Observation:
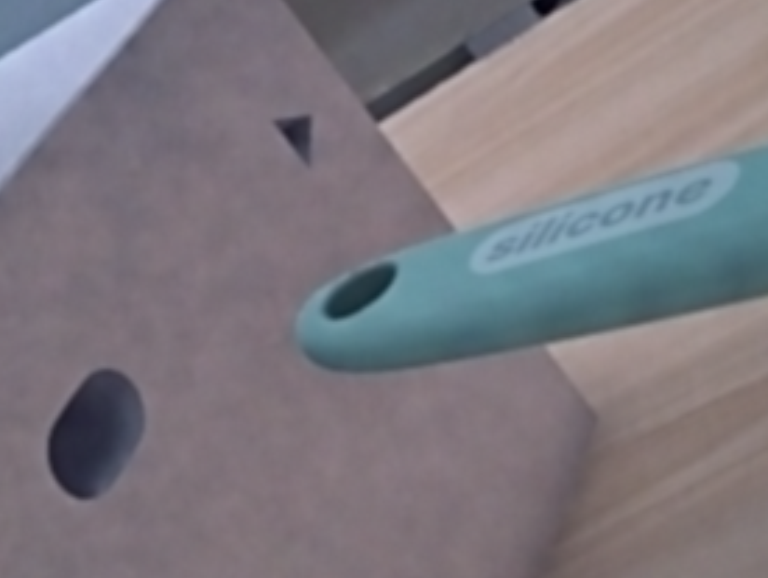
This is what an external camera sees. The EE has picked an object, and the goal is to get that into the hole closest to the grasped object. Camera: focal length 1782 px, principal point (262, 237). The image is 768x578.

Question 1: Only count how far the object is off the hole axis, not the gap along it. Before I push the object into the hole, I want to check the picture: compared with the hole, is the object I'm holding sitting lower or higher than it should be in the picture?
higher

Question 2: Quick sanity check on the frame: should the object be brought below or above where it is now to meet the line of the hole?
Below

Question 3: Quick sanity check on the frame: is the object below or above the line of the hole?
Above

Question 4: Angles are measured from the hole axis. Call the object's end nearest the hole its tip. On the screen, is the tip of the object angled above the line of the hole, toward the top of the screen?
Yes

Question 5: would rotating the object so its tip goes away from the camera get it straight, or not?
yes

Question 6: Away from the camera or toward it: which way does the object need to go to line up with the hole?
toward

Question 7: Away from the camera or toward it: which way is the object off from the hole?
away
